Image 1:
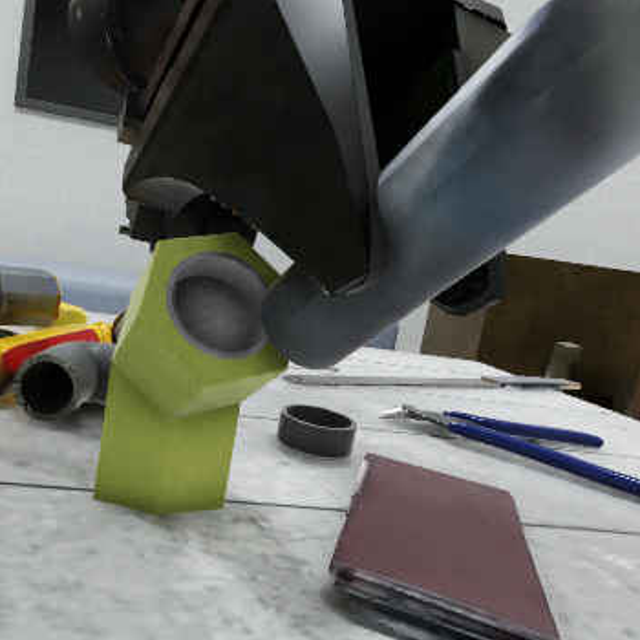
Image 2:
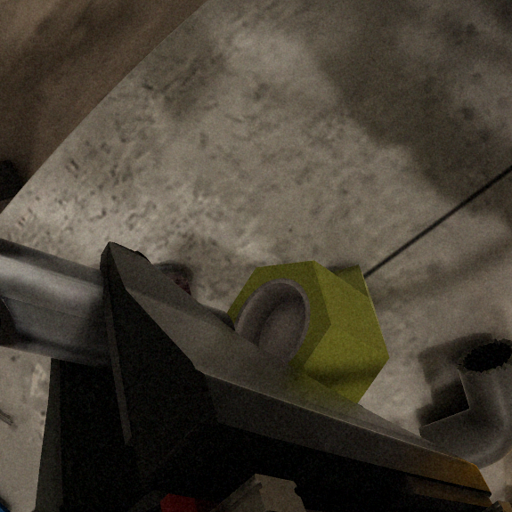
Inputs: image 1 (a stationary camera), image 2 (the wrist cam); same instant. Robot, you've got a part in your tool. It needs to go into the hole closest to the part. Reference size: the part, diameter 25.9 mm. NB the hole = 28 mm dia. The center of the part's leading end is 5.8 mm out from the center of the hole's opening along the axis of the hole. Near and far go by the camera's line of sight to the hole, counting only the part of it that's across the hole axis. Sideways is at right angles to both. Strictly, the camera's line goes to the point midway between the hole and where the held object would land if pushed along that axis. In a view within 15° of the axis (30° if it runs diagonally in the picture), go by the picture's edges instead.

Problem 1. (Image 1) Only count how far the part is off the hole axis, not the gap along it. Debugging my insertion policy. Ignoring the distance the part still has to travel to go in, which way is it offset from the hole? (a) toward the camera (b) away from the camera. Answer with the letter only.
b

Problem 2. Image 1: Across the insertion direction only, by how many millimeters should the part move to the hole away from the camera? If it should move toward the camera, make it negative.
-9 mm

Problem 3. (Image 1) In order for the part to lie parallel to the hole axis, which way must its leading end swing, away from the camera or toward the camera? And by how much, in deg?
6° away

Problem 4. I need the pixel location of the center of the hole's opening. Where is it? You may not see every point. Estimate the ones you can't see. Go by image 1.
[223, 303]

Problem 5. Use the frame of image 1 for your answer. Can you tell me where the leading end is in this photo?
[303, 324]

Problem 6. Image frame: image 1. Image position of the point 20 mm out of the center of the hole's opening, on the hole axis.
[254, 266]

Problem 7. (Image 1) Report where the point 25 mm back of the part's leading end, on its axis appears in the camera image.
[363, 273]

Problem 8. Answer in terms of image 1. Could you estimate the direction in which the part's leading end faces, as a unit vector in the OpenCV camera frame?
[-0.37, 0.47, 0.80]

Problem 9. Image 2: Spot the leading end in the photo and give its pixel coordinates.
[207, 348]

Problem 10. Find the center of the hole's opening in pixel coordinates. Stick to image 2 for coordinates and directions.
[268, 325]

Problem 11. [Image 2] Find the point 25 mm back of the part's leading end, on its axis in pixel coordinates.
[143, 331]

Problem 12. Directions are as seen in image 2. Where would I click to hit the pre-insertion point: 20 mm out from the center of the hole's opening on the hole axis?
[222, 302]

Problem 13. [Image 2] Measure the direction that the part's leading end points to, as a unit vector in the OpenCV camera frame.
[0.71, 0.21, 0.68]

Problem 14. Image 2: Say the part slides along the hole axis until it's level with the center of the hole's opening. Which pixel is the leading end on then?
[220, 353]

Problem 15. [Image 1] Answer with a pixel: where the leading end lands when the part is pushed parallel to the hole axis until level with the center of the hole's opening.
[293, 332]
